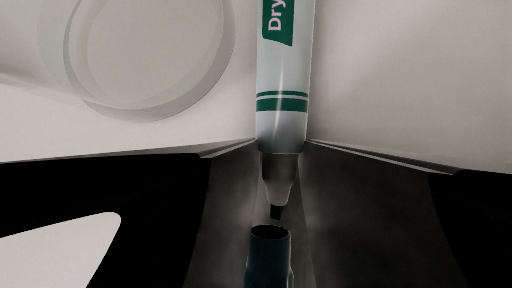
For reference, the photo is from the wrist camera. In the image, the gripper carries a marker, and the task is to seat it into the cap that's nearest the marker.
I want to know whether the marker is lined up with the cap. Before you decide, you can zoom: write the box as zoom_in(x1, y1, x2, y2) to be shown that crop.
zoom_in(200, 110, 350, 260)
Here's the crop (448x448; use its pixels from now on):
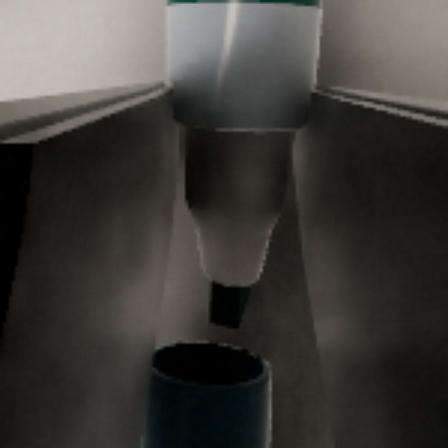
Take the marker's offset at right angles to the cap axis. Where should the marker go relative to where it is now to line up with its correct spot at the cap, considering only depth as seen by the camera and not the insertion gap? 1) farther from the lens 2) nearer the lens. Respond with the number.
2
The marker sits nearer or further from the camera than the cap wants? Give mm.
Further, 3.5 mm.
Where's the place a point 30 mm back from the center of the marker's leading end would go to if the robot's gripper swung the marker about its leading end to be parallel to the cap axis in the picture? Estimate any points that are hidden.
(236, 65)
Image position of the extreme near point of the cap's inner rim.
(204, 385)
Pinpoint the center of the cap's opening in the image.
(206, 362)
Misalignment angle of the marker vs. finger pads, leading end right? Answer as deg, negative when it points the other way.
-1
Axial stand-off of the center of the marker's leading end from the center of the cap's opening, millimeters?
3.6 mm
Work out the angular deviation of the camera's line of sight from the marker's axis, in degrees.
63°
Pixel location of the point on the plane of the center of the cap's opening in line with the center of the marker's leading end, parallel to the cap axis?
(226, 352)
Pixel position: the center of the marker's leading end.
(227, 320)
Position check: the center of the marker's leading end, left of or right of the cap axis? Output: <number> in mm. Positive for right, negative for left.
2.2
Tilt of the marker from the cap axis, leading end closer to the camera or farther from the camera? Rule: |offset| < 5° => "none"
Farther
